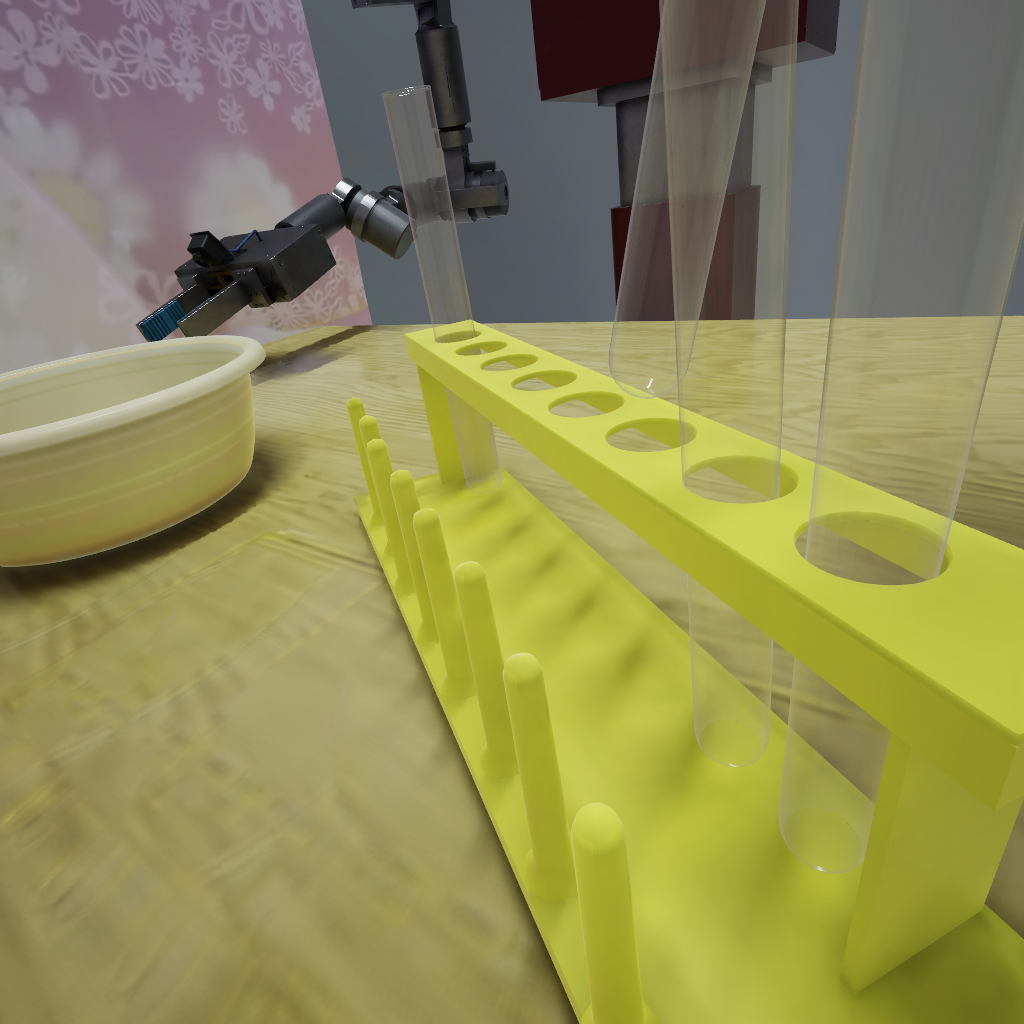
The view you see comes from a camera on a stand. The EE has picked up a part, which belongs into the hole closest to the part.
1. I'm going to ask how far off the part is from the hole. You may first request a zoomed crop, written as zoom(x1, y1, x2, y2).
zoom(540, 230, 830, 520)
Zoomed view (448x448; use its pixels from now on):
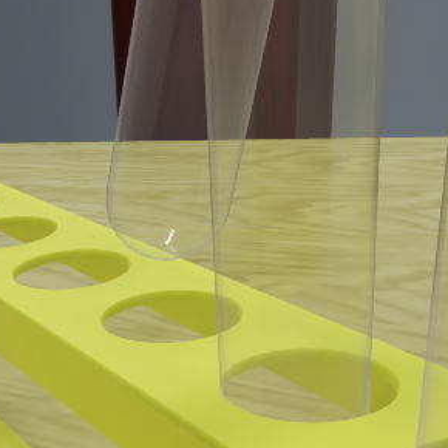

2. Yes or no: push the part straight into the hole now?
No. Tilt the part's rear end 12 deg left and 6 deg closer to the camera, pivoting on its bottom. Shift the part 2 mm right and 1 mm farther from the camera. Then slide it straight in.

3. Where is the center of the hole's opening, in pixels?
(170, 315)

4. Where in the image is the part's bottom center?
(157, 258)

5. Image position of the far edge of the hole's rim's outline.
(169, 290)

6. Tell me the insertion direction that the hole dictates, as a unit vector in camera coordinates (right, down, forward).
[0.14, 0.87, 0.47]

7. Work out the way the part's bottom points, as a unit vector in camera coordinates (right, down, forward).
[-0.10, 0.91, 0.41]

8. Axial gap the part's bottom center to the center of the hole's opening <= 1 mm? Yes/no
no

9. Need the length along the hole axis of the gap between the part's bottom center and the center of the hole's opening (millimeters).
10

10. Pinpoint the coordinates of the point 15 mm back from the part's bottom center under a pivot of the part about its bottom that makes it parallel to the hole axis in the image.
(153, 160)

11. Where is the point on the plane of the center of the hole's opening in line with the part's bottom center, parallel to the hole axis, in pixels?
(159, 319)
